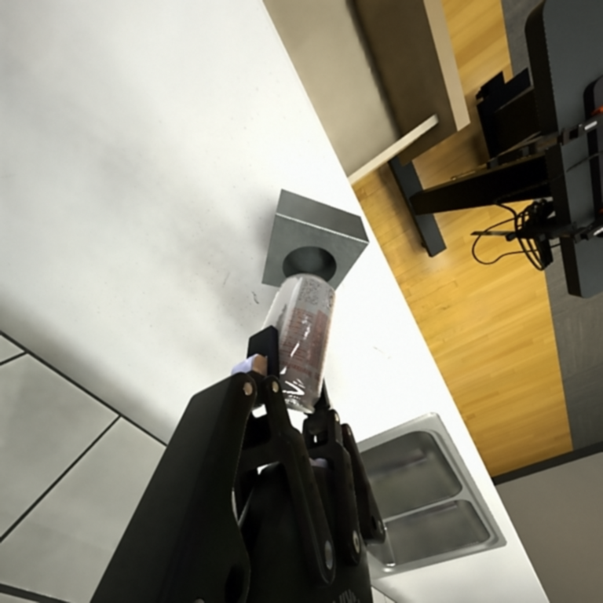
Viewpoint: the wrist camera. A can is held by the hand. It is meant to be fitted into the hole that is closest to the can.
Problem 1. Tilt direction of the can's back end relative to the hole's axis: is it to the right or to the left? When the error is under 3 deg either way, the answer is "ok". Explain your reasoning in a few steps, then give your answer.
Leading end at (309, 289)
50 mm back along its center line: (296, 332)
If it were straight, that would be at (309, 333)
The difference has a component of 12.9 px to the left
At about 1.16 px/mm, that's 12.9 / 1.16 = 11.1 mm
Its back end leans asin(11.1 / 50) = 13° that way, so its leading end points to the right
Final answer: left
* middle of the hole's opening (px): (309, 269)
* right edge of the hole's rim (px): (336, 268)
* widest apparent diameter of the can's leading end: 46 px
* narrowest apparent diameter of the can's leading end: 29 px
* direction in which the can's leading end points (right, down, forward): [0.25, -0.79, 0.57]
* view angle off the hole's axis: 42 deg
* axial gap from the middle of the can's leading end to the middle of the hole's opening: 25.4 mm
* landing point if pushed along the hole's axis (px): (309, 272)
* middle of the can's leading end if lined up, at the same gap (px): (309, 286)
